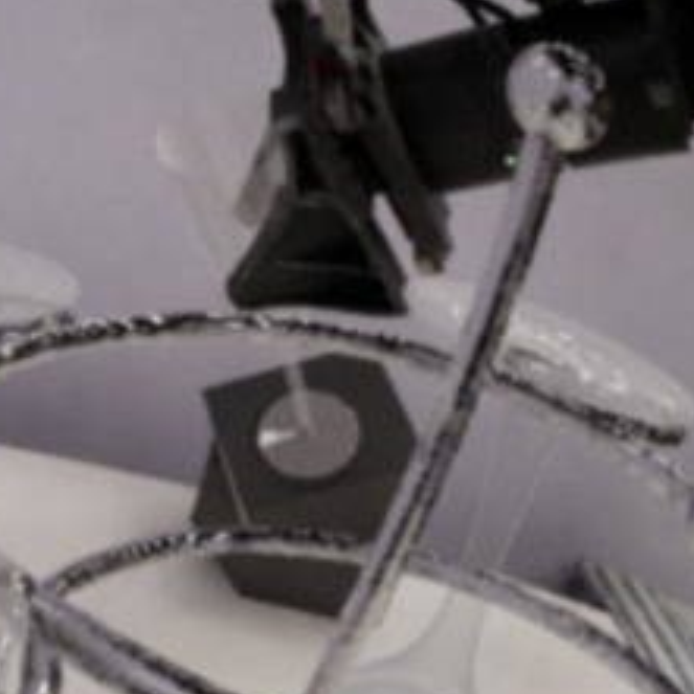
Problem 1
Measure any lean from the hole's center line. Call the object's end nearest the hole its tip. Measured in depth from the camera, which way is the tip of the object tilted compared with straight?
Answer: Away from the camera
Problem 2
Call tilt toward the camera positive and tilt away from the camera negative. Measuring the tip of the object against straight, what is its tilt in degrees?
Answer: -2°
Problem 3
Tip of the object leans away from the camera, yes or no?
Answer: Yes
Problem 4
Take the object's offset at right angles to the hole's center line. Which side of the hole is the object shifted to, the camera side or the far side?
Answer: The camera side, 4.6 mm.
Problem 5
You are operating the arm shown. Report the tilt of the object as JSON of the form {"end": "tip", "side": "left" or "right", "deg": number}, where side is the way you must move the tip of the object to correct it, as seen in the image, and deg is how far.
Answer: {"end": "tip", "side": "left", "deg": 2}
